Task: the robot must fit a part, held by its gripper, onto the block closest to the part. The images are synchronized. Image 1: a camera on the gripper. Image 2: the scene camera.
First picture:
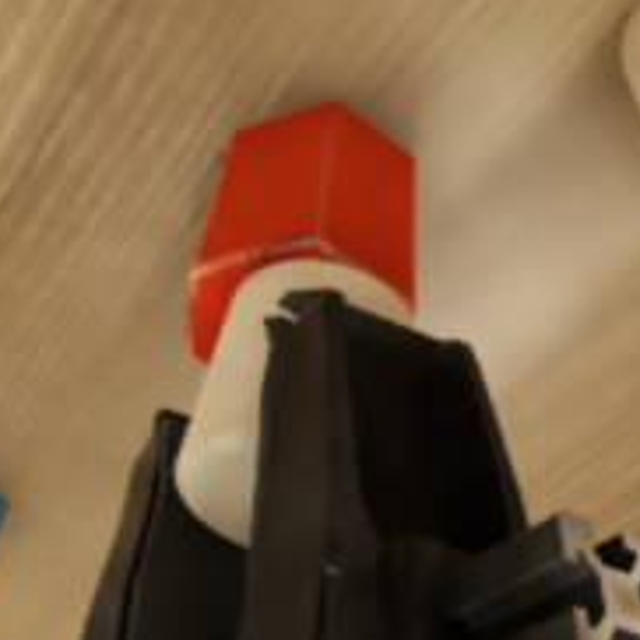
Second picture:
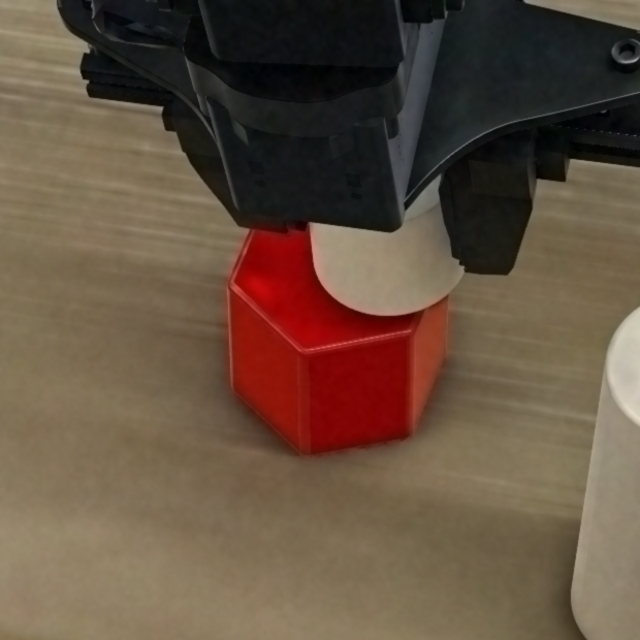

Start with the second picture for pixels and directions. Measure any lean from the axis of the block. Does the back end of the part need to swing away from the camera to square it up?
No
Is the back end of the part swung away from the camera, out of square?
Yes
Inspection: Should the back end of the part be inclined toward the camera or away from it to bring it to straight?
The back end should be inclined 4° toward the camera.
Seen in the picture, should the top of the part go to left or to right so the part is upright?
right
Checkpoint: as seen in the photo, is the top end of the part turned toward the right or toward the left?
left
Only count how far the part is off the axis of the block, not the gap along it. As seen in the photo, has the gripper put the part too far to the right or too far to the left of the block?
It has put it too far to the right.
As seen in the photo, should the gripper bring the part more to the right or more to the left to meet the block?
It should bring it more to the left.
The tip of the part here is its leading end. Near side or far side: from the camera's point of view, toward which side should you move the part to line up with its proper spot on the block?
Far side
